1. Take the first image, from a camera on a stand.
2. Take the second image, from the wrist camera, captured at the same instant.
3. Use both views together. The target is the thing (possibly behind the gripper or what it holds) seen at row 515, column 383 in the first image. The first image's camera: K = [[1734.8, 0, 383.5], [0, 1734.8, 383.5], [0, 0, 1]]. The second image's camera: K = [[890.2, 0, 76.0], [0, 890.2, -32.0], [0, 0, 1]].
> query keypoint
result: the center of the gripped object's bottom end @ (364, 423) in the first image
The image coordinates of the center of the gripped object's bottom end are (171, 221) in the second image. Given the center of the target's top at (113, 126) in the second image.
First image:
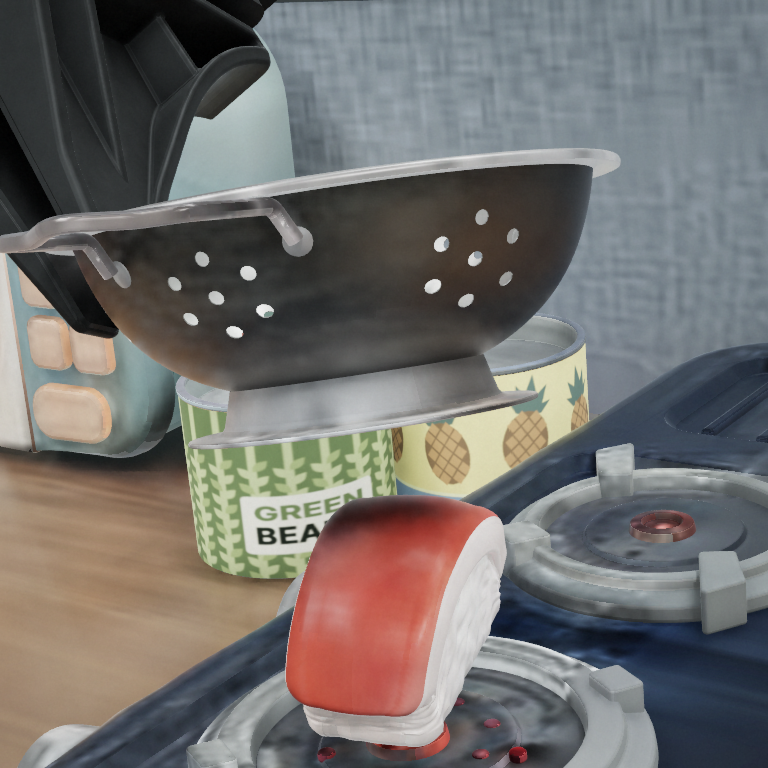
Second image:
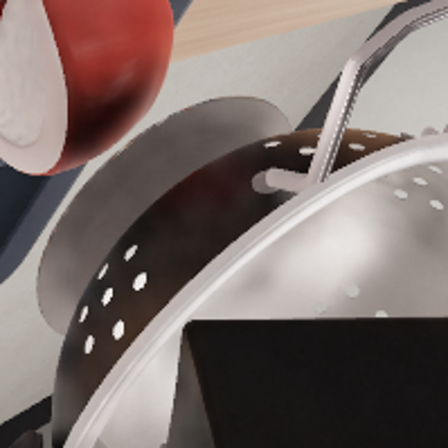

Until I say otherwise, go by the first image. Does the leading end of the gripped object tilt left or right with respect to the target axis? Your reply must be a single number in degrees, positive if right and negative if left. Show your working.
Leading end at (364, 423)
30 mm back along its center line: (338, 250)
If it were straight, that would be at (346, 253)
The difference has a component of 8.3 px left
At about 5.92 px/mm, that's 8.3 / 5.92 = 1.4 mm
Its tail end leans asin(1.4 / 30) = 3° that way, so its leading end points right
Answer: +3
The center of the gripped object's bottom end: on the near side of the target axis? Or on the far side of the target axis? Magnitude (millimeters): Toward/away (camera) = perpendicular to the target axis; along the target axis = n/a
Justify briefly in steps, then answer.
The first image: leading end at (364, 423), target at (383, 515)
The second image: leading end at (171, 221), target at (113, 126)
Let g be the gap along the axis, d the offset away from the first image's camera, and s the offset to the right in the first image
s ≈ -1.7 mm
In the first image it looks 16.0 mm out along the axis: 0.93 g + 0.38 d = 16.0
In the second image it looks 21.1 mm out along the axis: 0.94 g - 0.34 d + 0.08 s = 21.1
Solving: g = 20.1 mm, d = -7.0 mm
Answer: near side, 7.0 mm
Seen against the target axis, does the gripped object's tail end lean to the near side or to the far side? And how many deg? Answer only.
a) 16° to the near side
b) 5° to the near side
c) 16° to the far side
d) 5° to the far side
c
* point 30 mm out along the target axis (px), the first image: (366, 355)
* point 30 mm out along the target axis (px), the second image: (213, 245)
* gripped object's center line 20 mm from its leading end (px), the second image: (236, 298)
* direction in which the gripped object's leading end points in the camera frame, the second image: [-0.50, -0.48, 0.72]
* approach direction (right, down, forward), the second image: [-0.59, -0.64, 0.50]
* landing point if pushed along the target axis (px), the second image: (108, 145)
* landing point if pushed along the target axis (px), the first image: (375, 531)
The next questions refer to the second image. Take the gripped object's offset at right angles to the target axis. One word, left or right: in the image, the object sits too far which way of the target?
left
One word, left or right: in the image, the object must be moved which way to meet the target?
right
